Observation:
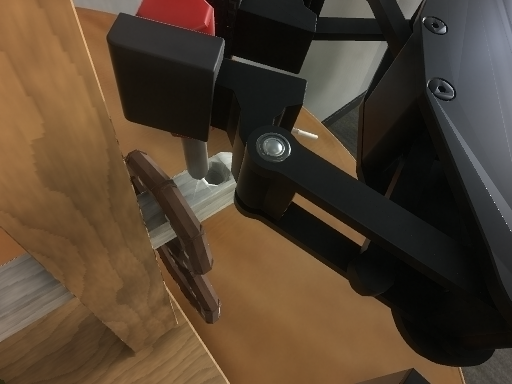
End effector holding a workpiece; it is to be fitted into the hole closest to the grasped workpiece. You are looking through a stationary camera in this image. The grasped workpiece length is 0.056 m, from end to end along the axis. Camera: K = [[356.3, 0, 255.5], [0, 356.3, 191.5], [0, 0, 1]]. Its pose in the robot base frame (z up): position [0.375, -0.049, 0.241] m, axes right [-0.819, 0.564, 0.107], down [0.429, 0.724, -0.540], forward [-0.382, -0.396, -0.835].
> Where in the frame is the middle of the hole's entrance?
(214, 173)
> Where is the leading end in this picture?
(199, 176)
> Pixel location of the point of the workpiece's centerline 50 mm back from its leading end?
(178, 37)
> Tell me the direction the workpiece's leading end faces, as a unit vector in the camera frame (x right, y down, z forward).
[-0.06, 0.49, 0.87]
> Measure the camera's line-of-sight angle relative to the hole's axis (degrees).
36°
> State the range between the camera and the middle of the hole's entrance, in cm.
11.7 cm
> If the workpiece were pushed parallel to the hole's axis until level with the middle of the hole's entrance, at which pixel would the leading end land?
(199, 182)
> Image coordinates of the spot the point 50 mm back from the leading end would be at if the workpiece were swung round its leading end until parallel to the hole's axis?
(192, 28)
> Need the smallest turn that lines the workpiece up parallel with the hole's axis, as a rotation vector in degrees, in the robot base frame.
[1, -4, 0]
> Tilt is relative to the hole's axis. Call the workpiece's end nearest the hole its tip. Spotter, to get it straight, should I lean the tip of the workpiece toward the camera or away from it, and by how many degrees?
Toward the camera, 3°
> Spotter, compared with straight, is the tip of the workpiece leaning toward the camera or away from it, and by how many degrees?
Away from the camera, 3°
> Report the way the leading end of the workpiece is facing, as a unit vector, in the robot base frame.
[-0.07, -0.02, -1.00]
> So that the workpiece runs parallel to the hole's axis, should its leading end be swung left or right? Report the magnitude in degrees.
Left, 3°
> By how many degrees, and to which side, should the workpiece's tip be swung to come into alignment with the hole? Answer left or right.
3 degrees, left
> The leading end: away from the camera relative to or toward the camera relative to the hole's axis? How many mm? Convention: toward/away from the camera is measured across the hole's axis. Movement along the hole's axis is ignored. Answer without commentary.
Toward, 3.3 mm
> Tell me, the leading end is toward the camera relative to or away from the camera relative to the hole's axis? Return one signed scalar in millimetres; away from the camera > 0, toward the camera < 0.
-3.3
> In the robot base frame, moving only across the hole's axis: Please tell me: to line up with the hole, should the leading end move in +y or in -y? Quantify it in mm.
-y, 0.5 mm
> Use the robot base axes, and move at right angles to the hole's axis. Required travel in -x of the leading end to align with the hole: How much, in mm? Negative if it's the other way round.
5.9
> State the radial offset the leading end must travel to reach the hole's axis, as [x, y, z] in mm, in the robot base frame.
[-5.9, -0.5, 0.0]
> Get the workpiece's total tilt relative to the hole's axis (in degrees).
4°
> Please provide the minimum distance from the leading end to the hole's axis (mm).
5.9 mm
